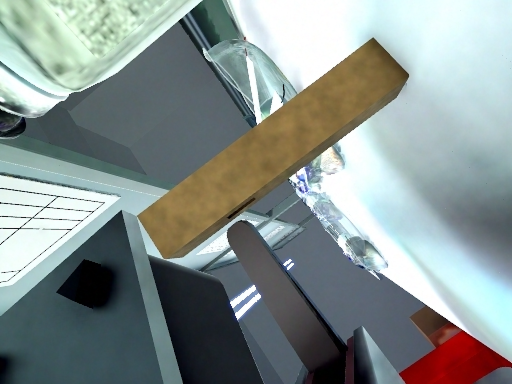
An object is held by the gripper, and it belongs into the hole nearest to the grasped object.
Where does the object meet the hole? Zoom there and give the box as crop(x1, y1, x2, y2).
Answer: crop(170, 160, 330, 320)
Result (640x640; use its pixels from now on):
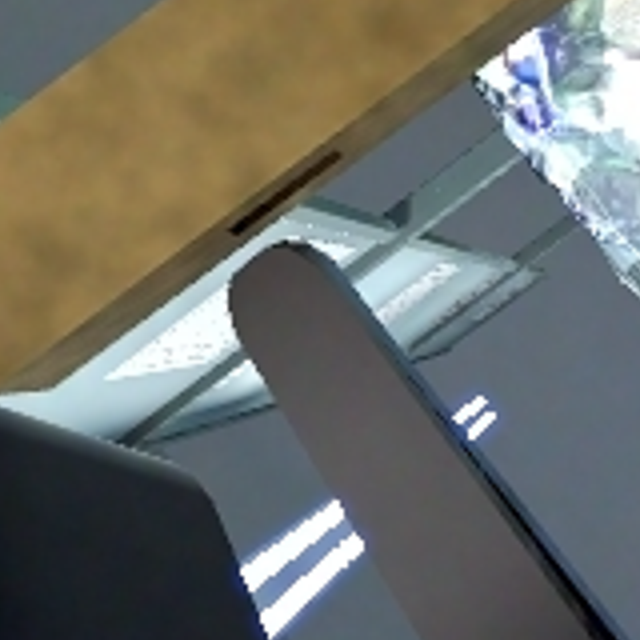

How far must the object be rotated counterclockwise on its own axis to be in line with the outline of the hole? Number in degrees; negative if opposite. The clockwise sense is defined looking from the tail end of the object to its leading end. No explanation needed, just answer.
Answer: -20

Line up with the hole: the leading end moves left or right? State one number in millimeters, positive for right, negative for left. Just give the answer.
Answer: 5

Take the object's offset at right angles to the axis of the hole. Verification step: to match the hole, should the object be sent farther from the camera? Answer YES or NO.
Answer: YES

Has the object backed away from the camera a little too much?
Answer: No

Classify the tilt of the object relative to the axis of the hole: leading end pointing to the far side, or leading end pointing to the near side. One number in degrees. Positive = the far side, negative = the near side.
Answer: 1
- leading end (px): (257, 257)
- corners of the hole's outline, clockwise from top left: (224, 232), (335, 148), (344, 156), (236, 236)
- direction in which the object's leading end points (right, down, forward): [-0.58, -0.78, 0.23]
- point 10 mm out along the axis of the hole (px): (353, 288)
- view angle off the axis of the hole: 78°
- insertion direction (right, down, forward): [-0.58, -0.78, 0.22]
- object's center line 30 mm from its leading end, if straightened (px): (477, 570)
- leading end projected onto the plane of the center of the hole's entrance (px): (232, 222)
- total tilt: 1°
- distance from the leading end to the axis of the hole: 6 mm
